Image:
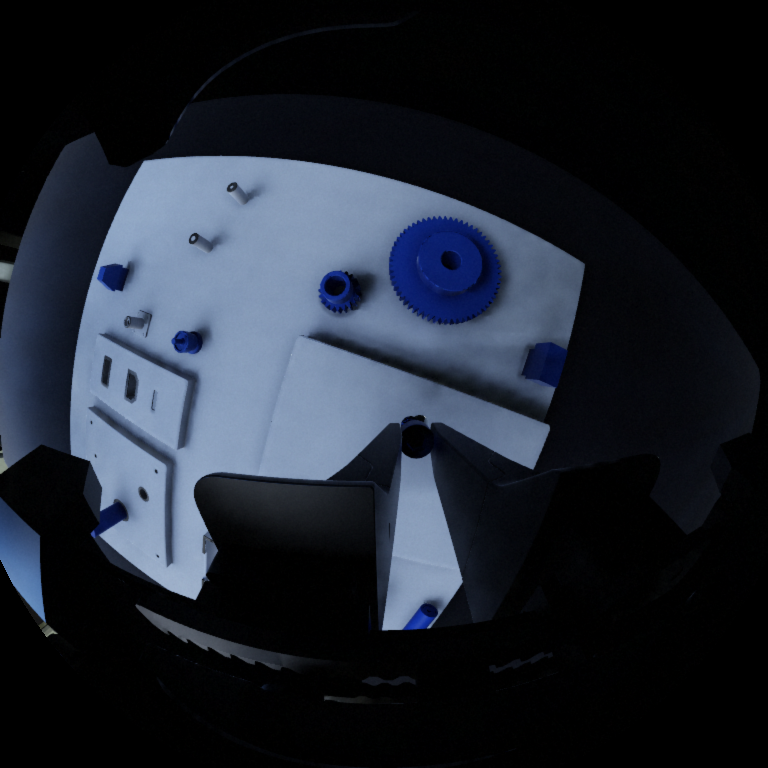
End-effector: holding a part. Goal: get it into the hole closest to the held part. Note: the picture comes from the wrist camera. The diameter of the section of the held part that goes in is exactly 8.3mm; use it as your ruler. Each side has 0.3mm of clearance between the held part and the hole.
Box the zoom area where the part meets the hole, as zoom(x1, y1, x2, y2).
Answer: zoom(350, 370, 450, 470)
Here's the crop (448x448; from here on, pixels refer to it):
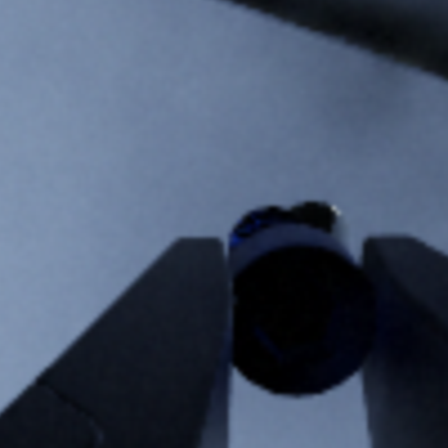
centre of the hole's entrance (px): (311, 241)
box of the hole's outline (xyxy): [272, 202, 350, 278]
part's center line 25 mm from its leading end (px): (296, 311)
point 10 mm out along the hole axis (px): (322, 260)
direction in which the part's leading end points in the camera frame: [0.00, -0.08, 1.00]
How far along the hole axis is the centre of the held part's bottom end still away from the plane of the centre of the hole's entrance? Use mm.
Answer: Unclear when looking along the axis: roughly 13 to 29 mm. A look from the side would help.
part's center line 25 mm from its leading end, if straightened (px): (292, 310)
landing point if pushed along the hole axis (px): (256, 212)
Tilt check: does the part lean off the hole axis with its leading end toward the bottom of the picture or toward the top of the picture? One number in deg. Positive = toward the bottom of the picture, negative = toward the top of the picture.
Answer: 0
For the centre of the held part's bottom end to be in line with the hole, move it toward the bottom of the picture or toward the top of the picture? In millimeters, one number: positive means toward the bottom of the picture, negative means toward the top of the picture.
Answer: +3
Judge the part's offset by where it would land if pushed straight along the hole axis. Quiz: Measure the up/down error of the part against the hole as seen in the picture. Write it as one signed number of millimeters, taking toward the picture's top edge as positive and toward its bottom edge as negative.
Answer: +3 mm
